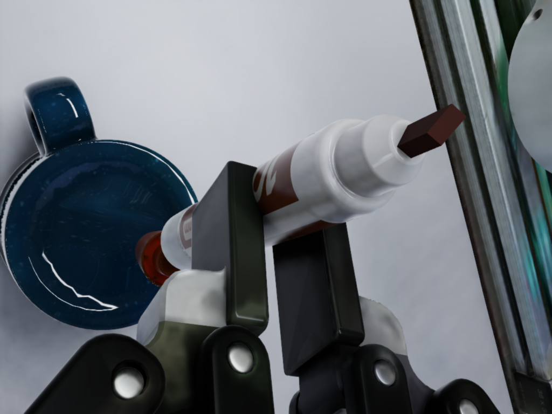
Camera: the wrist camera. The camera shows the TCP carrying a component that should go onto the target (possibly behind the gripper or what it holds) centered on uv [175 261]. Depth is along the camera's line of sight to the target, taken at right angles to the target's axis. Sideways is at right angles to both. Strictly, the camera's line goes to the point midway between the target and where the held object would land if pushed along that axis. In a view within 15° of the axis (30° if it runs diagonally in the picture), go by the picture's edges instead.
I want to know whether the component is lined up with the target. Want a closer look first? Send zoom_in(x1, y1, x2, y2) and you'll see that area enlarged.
zoom_in(130, 180, 270, 320)
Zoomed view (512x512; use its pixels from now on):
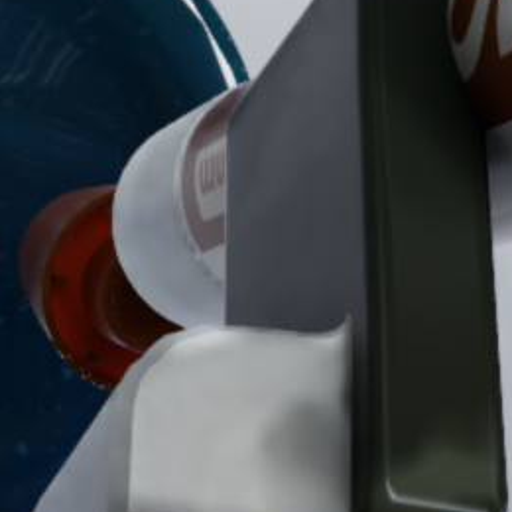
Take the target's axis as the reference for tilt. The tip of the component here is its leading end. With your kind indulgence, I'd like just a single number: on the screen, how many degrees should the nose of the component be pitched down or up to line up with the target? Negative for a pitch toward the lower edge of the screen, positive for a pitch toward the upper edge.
+14°
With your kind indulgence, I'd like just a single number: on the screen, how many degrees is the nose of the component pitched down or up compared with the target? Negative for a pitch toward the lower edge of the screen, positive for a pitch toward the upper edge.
-14°
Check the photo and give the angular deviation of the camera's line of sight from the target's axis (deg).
16°
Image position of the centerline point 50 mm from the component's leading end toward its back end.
(477, 106)
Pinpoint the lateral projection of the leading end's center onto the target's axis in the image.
(198, 313)
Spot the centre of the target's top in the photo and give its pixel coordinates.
(164, 297)
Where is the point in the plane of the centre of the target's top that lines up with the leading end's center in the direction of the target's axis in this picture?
(183, 213)
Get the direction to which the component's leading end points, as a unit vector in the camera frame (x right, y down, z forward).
[-0.45, 0.20, 0.87]
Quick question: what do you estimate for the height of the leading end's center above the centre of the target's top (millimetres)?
11 mm
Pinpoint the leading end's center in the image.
(217, 224)
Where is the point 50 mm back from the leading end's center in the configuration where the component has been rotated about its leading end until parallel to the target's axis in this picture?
(440, 299)
